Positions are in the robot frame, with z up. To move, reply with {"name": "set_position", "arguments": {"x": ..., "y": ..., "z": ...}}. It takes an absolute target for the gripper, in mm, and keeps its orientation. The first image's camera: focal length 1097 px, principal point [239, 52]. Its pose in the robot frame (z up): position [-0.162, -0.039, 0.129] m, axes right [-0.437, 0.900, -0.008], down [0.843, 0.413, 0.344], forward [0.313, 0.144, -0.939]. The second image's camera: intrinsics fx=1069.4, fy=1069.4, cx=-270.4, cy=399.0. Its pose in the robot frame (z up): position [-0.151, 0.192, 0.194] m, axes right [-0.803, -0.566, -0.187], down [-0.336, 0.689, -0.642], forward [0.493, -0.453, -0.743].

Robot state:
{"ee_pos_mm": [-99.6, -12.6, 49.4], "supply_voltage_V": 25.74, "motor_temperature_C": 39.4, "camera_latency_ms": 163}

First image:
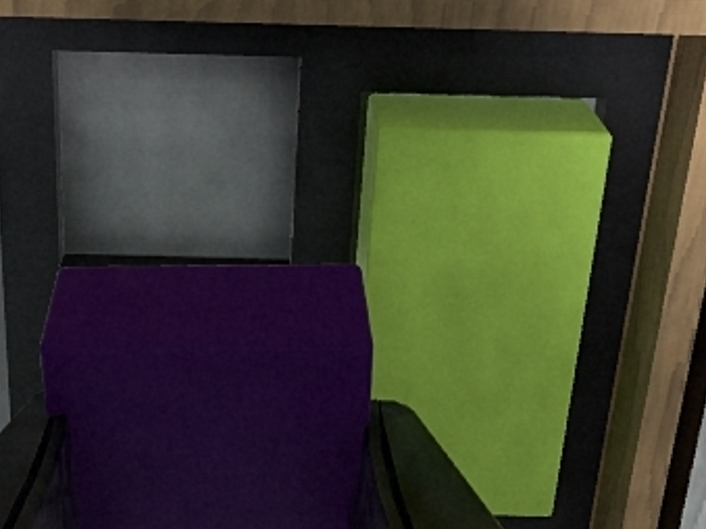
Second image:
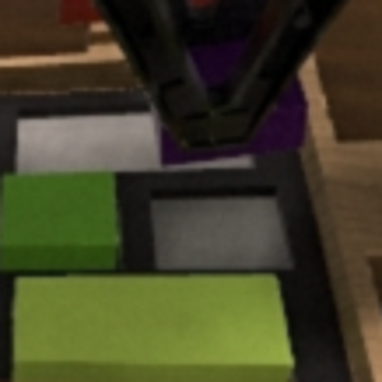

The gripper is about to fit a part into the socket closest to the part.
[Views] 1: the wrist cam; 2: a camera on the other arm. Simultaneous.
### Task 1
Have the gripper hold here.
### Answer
{"name": "set_position", "arguments": {"x": -99.6, "y": -12.6, "z": 49.4}}
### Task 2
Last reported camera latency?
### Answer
163 ms
